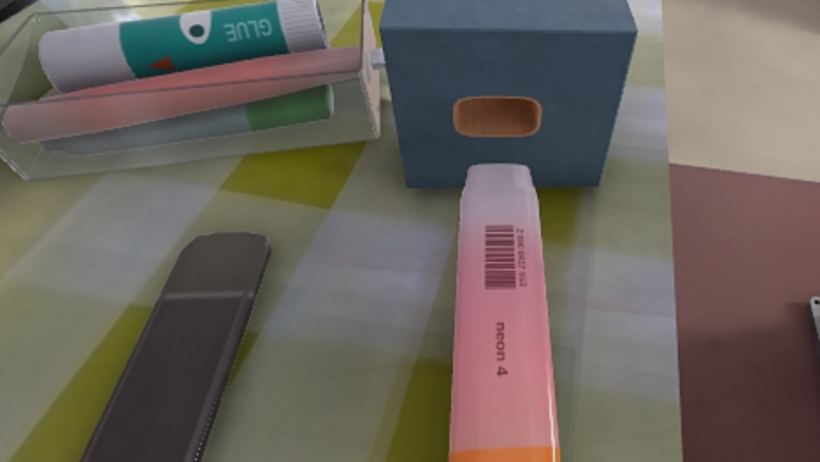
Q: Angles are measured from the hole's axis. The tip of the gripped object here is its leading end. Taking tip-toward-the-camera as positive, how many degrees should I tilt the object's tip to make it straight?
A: -2.7 degrees

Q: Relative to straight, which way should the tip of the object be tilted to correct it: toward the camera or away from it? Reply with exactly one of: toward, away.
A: away

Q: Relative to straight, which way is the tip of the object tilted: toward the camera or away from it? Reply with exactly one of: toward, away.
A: toward
